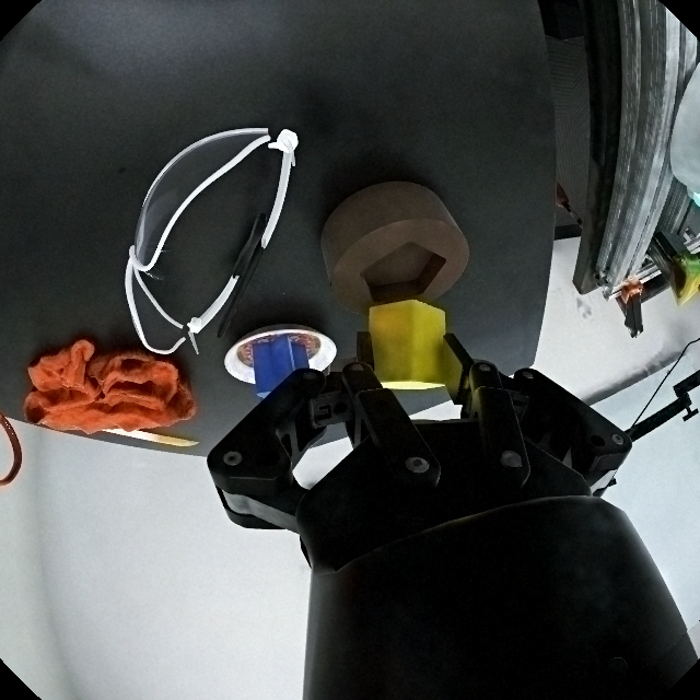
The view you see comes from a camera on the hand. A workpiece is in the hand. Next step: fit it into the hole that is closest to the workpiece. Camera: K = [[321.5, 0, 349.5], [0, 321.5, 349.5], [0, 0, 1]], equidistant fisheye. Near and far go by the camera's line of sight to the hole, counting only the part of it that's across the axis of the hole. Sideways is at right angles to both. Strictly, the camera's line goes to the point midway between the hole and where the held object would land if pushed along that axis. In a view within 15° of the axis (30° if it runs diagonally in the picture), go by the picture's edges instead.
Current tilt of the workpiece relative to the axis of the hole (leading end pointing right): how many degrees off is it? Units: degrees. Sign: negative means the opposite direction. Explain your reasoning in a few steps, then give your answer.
Leading end at [405, 312]
30 mm back along its center line: [405, 367]
If it were straight, that would be at [423, 361]
The difference has a component of 18.9 px left
At about 1.95 px/mm, that's 18.9 / 1.95 = 9.7 mm
Its back end leans asin(9.7 / 30) = 19° that way, so its leading end points right
Answer: 19

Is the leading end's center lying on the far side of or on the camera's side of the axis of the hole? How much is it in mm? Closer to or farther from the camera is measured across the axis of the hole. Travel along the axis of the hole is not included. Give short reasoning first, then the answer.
Leading end at [405, 312], hole at [403, 275]
Gap along the axis ≈ 10.1 mm
Pushed straight in, it lands at [400, 298]
Its miss has a component of 20.4 px away from the camera
Scale that way ≈ 1.06 px/mm
Offset = 20.4 / 1.06 = 19.2 mm
Answer: far side, 19.2 mm

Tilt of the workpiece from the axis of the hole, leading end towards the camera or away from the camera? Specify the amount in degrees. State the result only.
towards, 10 degrees
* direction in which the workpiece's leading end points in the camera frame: [0.04, -0.98, 0.21]
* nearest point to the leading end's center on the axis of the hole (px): [409, 290]
